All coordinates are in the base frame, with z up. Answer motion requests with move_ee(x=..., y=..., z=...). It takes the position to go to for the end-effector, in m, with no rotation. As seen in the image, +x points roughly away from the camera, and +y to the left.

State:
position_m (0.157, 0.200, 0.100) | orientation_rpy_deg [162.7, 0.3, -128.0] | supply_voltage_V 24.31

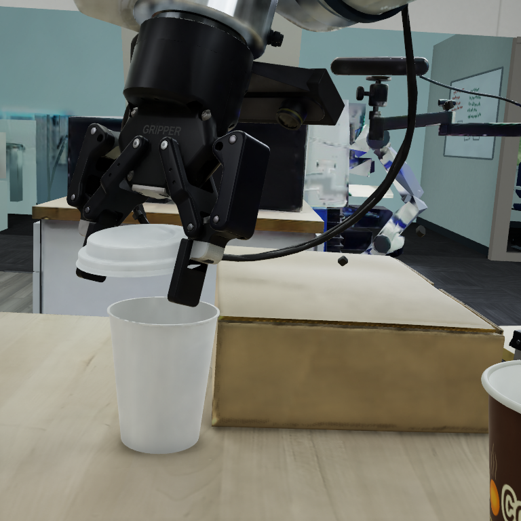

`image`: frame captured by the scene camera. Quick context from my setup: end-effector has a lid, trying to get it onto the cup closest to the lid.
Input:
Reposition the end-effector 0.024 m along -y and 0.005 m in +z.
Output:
move_ee(x=0.157, y=0.176, z=0.105)
